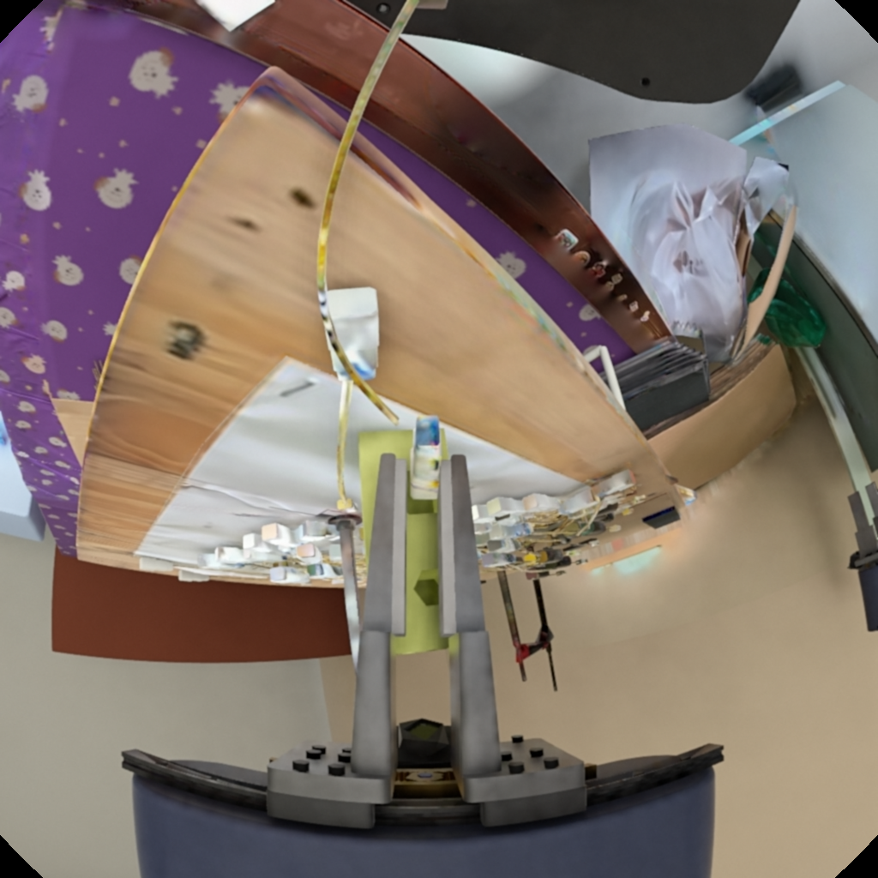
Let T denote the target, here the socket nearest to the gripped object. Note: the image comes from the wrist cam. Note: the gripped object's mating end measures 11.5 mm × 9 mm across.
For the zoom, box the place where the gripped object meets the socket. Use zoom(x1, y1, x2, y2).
zoom(350, 400, 490, 540)
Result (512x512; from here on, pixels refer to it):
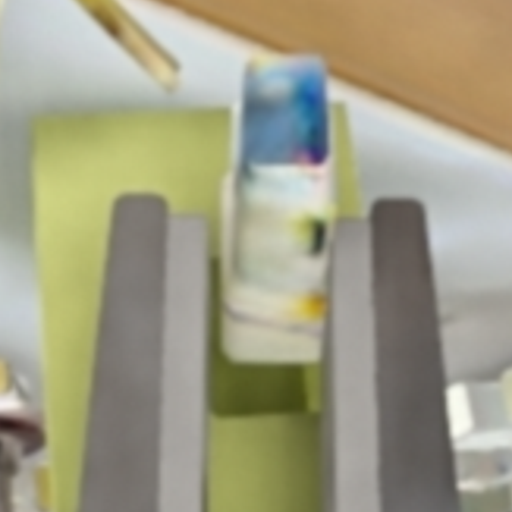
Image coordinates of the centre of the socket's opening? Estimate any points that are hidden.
(266, 333)
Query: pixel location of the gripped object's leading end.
(272, 305)
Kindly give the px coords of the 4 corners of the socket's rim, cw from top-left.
(186, 258), (327, 250), (349, 408), (202, 420)
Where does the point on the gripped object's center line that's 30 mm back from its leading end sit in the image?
(286, 113)
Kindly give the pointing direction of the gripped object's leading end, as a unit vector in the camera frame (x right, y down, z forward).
[-0.06, 0.55, 0.83]
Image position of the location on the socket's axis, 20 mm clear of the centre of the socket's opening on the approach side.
(290, 245)
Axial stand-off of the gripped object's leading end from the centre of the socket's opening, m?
0.0068 m
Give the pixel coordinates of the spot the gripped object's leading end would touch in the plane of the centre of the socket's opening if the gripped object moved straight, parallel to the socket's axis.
(265, 333)
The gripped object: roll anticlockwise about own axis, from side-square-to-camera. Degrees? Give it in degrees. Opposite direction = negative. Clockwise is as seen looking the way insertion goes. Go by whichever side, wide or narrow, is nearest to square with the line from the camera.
+5
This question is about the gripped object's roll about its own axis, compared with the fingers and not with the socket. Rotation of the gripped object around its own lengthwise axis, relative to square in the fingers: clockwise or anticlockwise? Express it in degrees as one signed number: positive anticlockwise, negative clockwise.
+1
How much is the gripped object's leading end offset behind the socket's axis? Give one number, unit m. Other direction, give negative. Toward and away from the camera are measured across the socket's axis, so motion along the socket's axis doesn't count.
0.0000
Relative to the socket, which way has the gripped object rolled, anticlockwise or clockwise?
Clockwise
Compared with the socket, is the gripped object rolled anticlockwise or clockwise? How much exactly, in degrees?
Clockwise, 6°
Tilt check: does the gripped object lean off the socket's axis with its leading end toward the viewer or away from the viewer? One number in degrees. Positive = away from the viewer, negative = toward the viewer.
-4
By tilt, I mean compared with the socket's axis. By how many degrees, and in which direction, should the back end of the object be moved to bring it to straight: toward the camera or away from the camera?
4°, toward the camera
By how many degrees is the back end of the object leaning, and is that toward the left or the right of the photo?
5°, toward the left.
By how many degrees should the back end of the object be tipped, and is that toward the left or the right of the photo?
5°, toward the right.
